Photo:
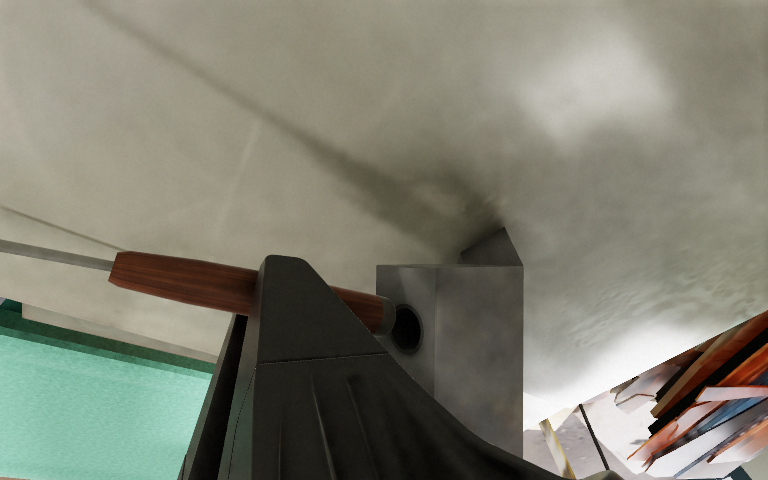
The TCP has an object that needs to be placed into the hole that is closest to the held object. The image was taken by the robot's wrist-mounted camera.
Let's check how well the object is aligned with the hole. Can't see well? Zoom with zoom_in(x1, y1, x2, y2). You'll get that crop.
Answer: zoom_in(340, 270, 460, 390)
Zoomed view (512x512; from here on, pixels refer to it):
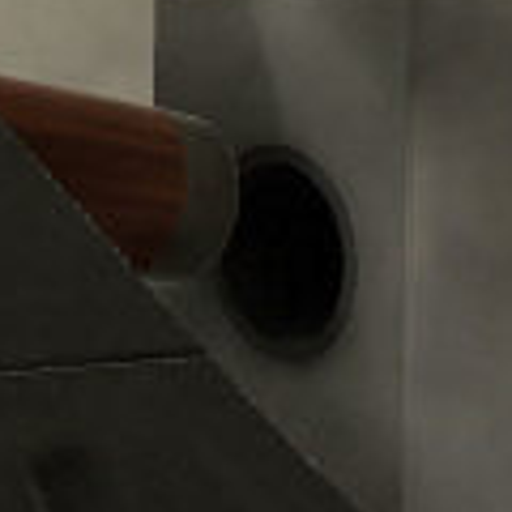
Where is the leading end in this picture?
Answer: (198, 204)
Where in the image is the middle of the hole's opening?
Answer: (278, 252)
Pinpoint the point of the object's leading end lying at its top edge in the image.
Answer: (202, 125)
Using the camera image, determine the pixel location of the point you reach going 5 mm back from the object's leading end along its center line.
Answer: (142, 193)
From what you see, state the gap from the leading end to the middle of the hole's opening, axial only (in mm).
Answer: 4
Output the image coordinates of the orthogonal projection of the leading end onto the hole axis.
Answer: (235, 259)
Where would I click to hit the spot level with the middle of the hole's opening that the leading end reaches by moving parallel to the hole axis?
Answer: (242, 198)
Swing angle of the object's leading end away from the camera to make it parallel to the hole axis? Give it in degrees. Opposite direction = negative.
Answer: 1.2
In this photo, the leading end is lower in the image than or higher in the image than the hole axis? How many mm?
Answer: 4 mm higher
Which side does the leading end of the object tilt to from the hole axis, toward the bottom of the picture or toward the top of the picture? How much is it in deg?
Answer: 14.0° down
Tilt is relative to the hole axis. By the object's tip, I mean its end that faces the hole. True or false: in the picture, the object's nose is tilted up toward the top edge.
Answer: False
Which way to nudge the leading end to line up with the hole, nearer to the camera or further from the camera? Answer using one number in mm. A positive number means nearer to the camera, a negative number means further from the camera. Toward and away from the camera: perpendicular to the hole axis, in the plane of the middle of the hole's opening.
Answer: 3
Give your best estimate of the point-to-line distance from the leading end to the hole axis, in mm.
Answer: 5
